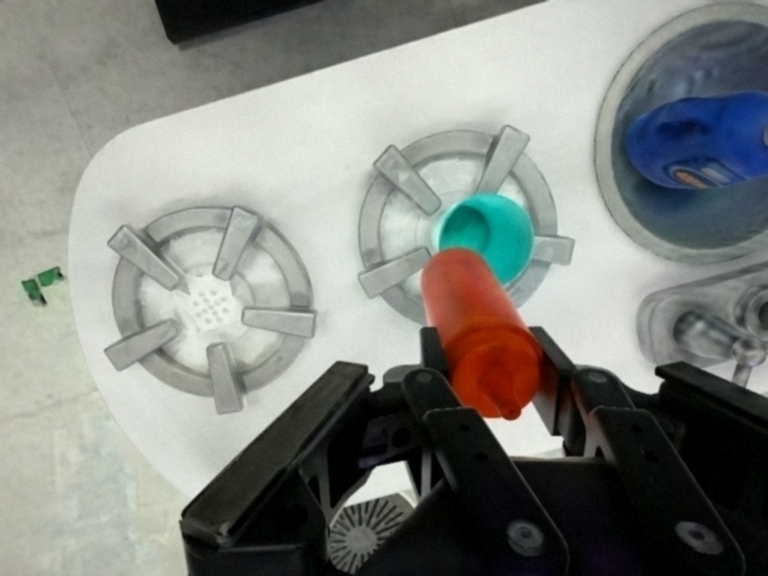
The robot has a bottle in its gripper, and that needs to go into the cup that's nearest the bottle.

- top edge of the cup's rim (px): [488, 195]
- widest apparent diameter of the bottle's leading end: 72 px
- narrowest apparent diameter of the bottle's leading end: 66 px
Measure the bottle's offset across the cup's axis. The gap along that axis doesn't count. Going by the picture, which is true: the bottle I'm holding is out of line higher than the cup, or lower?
lower
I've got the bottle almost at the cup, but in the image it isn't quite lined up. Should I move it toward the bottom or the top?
top
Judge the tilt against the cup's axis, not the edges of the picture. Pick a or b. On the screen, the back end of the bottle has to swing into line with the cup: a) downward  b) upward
b
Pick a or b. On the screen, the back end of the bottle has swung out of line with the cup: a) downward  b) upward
a
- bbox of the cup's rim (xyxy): [441, 196, 531, 287]
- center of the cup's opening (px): [486, 242]
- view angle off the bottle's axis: 19.9°
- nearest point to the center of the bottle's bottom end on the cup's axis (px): [488, 243]
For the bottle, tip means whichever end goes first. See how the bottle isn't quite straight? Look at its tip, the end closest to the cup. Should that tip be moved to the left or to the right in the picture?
Left
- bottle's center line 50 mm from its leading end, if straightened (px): [478, 302]
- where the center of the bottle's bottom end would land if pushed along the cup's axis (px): [454, 279]
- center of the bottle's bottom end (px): [455, 280]
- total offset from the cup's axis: 24.4 mm
